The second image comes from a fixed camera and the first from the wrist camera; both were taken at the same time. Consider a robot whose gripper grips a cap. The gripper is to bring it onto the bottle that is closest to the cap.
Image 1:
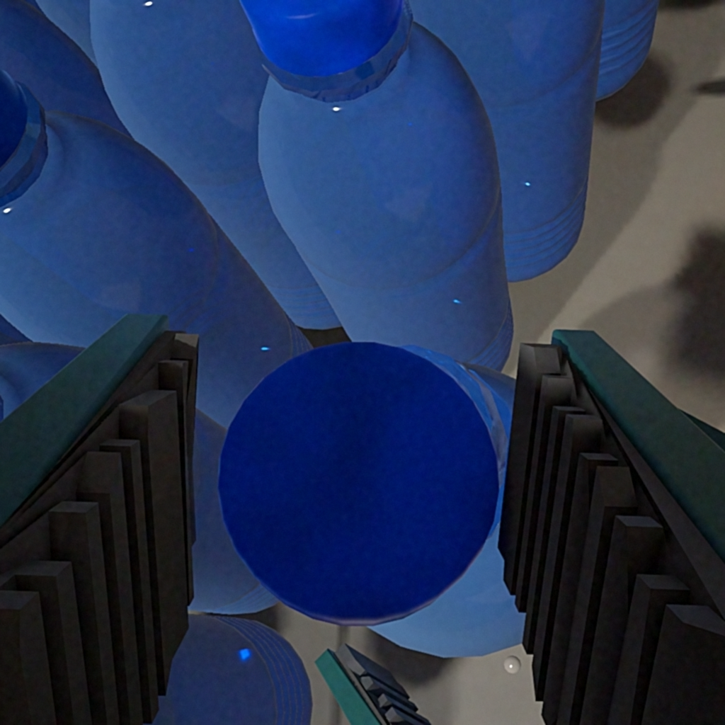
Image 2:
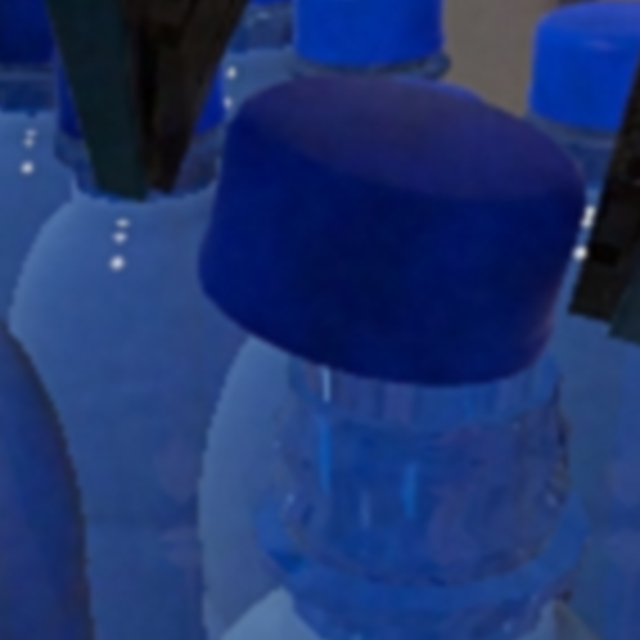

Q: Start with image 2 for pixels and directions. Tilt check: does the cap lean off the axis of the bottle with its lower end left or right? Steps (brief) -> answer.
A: Lower end at (371, 294)
10 mm back along its center line: (400, 181)
If it were straight, that would be at (372, 177)
The difference has a component of 28.3 px right
At about 12.87 px/mm, that's 28.3 / 12.87 = 2.2 mm
Its back end leans asin(2.2 / 10) = 13° that way, so its lower end points left
So: left
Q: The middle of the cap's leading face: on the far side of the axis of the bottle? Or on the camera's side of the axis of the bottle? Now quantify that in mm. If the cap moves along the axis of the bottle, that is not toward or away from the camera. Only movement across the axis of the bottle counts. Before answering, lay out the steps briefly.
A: Image 2: lower end at (371, 294), bottle at (421, 368)
Image 1: lower end at (357, 492), bottle at (398, 430)
Let g be the gap along the axis, d the offset away from image 2's camera, and s the offset to the right in image 2
s ≈ -4.2 mm
In image 2 it looks 6.0 mm out along the axis: 0.9 g + 0.43 d + 0.01 s = 6.0
In image 1 it looks -3.2 mm out along the axis: 0.29 g + 0.87 d - 0.4 s = -3.2
Solving: g = 11.2 mm, d = -9.3 mm
So: 9.3 mm to the camera's side
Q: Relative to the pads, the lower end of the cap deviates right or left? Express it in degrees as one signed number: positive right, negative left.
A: +1
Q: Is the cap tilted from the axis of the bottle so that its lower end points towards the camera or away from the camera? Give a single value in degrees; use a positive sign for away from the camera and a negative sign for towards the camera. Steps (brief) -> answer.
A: If it were straight, the cap would be seen about 67° from end-on
It's seen about 65° from end-on
Its back end leans 67 - 65 = 2° towards the camera, so its lower end points away from the camera
So: +2
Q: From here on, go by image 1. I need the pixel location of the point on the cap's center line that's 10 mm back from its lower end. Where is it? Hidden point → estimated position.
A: (358, 476)
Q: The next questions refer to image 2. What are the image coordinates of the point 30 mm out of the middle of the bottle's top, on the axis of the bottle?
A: (428, 35)
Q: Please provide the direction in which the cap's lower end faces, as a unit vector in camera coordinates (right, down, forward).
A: [-0.15, 0.84, 0.52]
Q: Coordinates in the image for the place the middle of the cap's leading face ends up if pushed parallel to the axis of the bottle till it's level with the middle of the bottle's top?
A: (371, 416)
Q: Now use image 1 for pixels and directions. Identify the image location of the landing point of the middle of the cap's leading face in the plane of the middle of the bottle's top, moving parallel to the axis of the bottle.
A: (376, 507)
